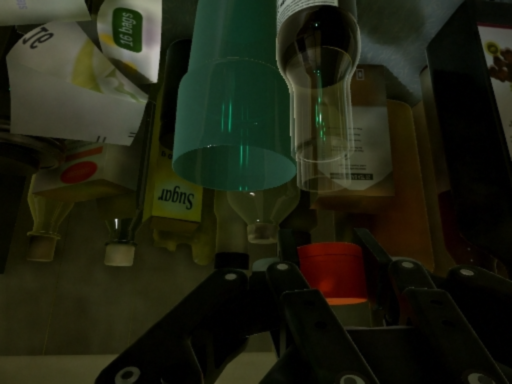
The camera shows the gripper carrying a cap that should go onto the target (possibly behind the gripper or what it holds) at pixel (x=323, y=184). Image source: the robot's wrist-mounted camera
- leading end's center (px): [325, 250]
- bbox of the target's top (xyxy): [297, 174, 350, 192]
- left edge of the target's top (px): [296, 185]
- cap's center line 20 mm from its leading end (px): [330, 296]
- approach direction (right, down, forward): [0.02, -0.95, 0.31]
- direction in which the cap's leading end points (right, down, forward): [-0.01, -0.92, 0.40]
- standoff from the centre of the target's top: 32.7 mm
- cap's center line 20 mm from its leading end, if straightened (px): [327, 296]
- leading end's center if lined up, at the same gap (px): [326, 251]
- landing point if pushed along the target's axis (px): [322, 183]
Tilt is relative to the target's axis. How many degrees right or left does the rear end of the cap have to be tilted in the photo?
3° left.
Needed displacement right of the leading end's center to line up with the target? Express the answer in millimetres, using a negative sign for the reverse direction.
0.4
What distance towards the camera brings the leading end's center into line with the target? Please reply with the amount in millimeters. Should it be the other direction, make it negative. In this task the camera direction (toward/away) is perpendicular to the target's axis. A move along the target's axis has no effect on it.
-0.3
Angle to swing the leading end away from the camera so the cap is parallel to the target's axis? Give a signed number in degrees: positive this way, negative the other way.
-5
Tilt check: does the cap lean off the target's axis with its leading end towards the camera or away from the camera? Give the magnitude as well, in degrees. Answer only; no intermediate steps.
away, 5°
